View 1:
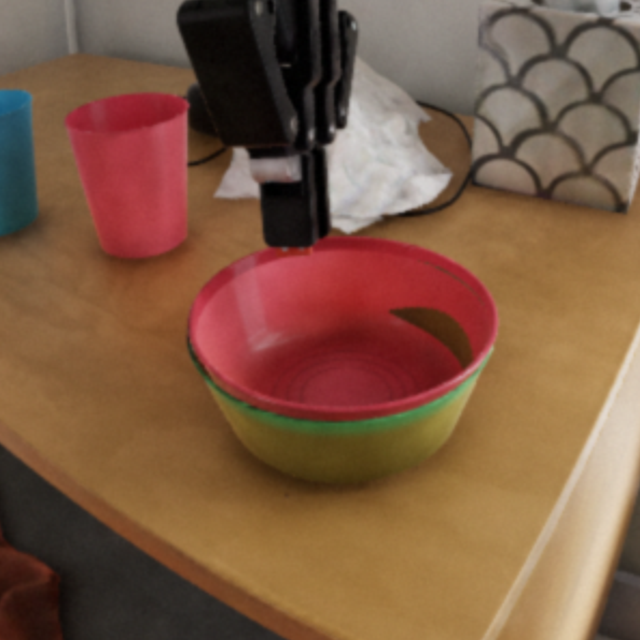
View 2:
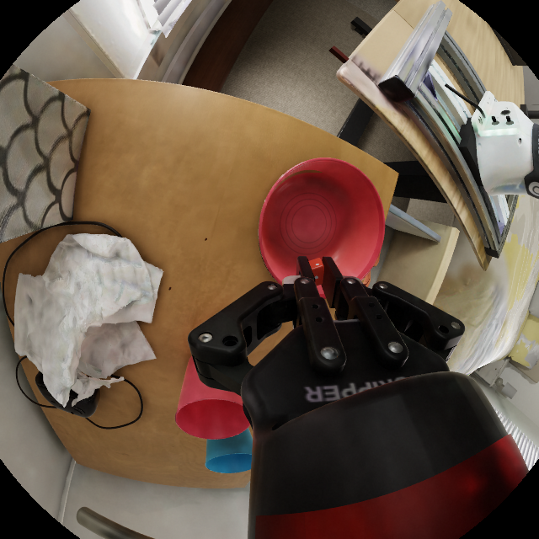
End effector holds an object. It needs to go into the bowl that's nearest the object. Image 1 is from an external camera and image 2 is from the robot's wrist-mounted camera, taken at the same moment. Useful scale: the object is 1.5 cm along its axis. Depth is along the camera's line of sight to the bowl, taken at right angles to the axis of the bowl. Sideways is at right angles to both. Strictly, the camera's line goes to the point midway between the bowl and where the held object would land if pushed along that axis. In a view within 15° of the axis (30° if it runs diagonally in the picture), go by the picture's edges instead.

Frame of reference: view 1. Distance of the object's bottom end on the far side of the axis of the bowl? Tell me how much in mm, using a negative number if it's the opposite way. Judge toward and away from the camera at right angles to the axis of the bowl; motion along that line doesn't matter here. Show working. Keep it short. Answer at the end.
View 1: leading end at [293, 253], bowl at [342, 309]
View 2: leading end at [313, 268], bowl at [330, 231]
Let g be the gap along the axis, d the offset away from view 1's camera, and s the offset to the right in view 1
s ≈ -18.4 mm
In view 1 it looks 23.9 mm out along the axis: 0.83 g + 0.56 d + 0.02 s = 23.9
In view 2 it looks -3.2 mm out along the axis: 0.51 g - 0.68 d - 0.53 s = -3.2
Solving: g = 10.9 mm, d = 27.2 mm
Answer: +27.2
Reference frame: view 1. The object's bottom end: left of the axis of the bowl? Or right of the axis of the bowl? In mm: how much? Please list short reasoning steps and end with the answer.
Leading end at [293, 253], bowl at [342, 309]
Gap along the axis ≈ 11.1 mm
Pushed straight in, it lands at [295, 275]
Its miss has a component of 45.2 px left
Scale that way ≈ 2.45 px/mm
Offset = 45.2 / 2.45 = 18.4 mm
Answer: Left, 18.4 mm
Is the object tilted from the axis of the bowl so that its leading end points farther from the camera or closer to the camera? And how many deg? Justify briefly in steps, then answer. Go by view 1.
If it were straight, the object would be seen about 61° from end-on
It's seen about 76° from end-on
Its rear end leans 76 - 61 = 15° farther from the camera, so its leading end points closer to the camera
Answer: Closer, 15 degrees
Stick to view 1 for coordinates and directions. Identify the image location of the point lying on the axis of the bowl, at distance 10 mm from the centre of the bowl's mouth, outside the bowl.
[341, 287]
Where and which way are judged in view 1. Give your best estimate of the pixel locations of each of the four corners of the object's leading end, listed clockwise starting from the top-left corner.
[275, 250], [311, 247], [312, 255], [275, 258]
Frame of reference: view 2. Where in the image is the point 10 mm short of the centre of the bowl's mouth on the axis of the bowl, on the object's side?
[336, 234]
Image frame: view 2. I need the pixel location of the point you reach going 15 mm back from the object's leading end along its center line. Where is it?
[316, 277]
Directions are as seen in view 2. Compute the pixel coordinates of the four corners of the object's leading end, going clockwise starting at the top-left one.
[301, 263], [319, 256], [324, 273], [306, 279]
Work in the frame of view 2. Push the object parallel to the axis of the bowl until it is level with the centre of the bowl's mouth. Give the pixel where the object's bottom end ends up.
[307, 264]
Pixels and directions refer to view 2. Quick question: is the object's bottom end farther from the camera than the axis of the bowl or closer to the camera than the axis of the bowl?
Closer
